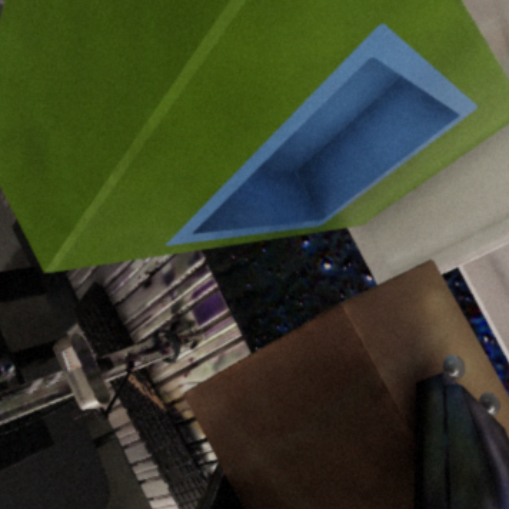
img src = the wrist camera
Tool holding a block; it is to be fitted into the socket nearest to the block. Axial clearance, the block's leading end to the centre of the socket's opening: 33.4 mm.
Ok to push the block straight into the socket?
Not yet. Move the block 0.0247 m to the right and 0.0042 m toward the viewer. Then guide it straight in.
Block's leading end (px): [317, 319]
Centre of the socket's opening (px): [337, 169]
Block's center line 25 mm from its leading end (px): [360, 397]
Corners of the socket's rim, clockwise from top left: [191, 234], [371, 55], [460, 115], [322, 220]
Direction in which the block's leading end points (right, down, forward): [-0.48, -0.88, 0.03]
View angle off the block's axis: 89°
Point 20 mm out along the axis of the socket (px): [372, 233]
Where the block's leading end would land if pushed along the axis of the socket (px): [262, 217]
